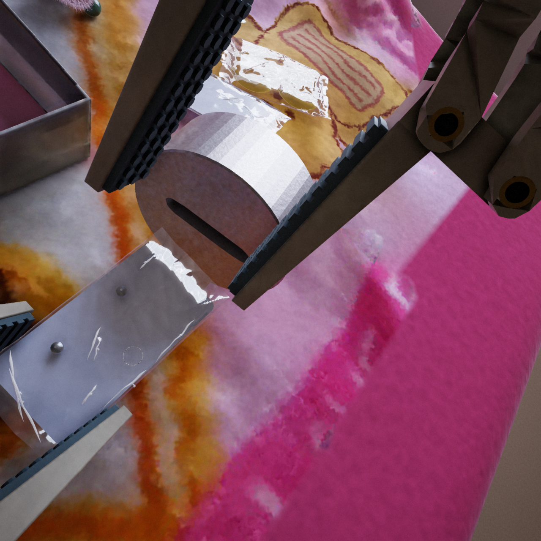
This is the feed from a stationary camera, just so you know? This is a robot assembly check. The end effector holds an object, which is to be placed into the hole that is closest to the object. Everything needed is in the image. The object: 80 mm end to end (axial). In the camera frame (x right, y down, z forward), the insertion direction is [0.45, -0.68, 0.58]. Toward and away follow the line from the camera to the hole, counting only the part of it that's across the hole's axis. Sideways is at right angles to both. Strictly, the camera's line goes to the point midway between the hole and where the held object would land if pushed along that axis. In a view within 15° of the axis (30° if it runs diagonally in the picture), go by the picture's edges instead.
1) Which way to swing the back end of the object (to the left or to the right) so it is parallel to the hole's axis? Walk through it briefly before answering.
Leading end at [195, 262]
50 mm back along its center line: [87, 353]
If it were straight, that would be at [108, 366]
The difference has a component of 25.6 px to the left
At about 3.09 px/mm, that's 25.6 / 3.09 = 8.3 mm
Its back end leans asin(8.3 / 50) = 10° that way, so its leading end points to the right
So: Right
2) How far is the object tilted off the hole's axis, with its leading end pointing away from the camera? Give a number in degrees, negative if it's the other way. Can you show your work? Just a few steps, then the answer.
If it were straight, the object would be seen about 60° from end-on
It's seen about 73° from end-on
Its back end leans 73 - 60 = 13° further from the camera, so its leading end points nearer to the camera
So: -13
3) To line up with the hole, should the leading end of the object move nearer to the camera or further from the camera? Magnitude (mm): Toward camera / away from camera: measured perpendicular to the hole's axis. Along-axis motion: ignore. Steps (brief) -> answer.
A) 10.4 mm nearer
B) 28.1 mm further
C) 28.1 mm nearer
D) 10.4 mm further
Leading end at [195, 262], hole at [208, 231]
Gap along the axis ≈ 7.8 mm
Pushed straight in, it lands at [206, 249]
Its miss has a component of 14.6 px further from the camera
Scale that way ≈ 1.41 px/mm
Offset = 14.6 / 1.41 = 10.4 mm
So: A
